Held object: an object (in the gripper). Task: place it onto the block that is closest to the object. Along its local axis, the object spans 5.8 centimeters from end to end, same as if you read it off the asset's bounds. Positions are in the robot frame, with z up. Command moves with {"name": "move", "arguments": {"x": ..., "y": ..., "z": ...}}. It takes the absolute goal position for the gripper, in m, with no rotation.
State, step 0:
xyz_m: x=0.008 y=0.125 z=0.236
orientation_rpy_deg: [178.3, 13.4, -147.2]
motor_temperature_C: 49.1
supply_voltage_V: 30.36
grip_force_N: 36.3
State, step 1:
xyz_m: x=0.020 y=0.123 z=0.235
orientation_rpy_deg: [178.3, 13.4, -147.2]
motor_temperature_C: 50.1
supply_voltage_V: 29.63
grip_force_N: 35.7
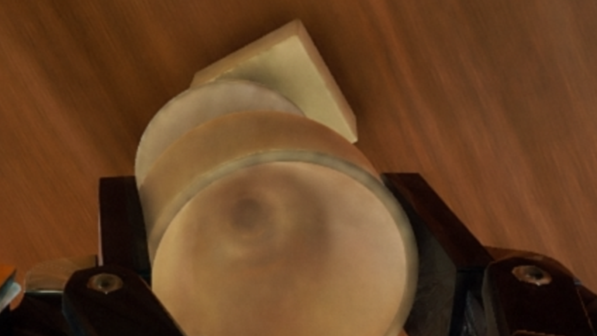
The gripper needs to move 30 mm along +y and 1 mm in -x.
{"name": "move", "arguments": {"x": 0.019, "y": 0.153, "z": 0.235}}
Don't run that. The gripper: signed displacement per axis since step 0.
x=0.012 y=-0.002 z=-0.001
